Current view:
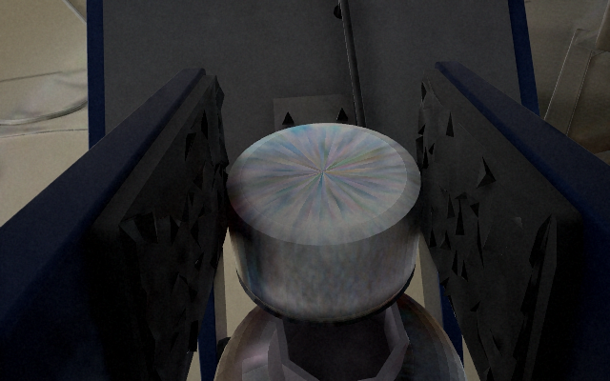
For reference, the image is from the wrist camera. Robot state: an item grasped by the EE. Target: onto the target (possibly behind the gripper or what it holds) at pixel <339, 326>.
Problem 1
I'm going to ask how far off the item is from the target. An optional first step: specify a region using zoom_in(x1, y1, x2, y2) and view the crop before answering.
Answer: zoom_in(160, 50, 480, 370)
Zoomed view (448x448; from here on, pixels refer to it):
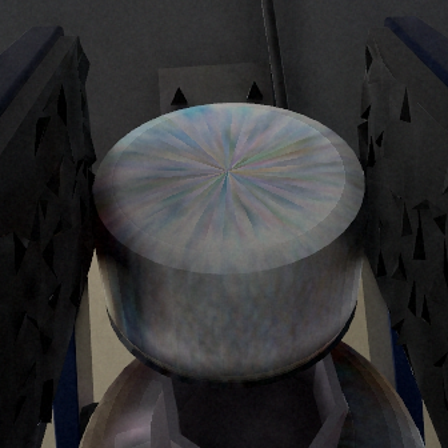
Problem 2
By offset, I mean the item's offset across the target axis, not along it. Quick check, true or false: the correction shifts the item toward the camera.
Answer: True
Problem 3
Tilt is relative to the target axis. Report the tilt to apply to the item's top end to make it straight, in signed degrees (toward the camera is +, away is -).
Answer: +11.5°
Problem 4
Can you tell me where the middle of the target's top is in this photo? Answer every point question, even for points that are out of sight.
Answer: (250, 388)
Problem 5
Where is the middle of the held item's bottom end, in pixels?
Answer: (230, 284)
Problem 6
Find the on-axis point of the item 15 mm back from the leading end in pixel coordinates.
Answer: (226, 194)
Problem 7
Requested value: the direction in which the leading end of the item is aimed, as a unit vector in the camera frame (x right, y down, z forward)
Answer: [0.05, 0.76, 0.64]
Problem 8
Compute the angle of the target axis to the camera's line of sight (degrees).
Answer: 24.4°
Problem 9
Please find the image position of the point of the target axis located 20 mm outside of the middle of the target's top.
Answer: (252, 317)
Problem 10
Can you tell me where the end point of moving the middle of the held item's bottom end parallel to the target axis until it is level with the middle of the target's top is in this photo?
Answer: (232, 350)
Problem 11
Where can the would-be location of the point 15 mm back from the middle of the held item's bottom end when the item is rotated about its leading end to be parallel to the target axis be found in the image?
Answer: (228, 213)
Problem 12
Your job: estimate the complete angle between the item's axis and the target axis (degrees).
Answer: 11.5°
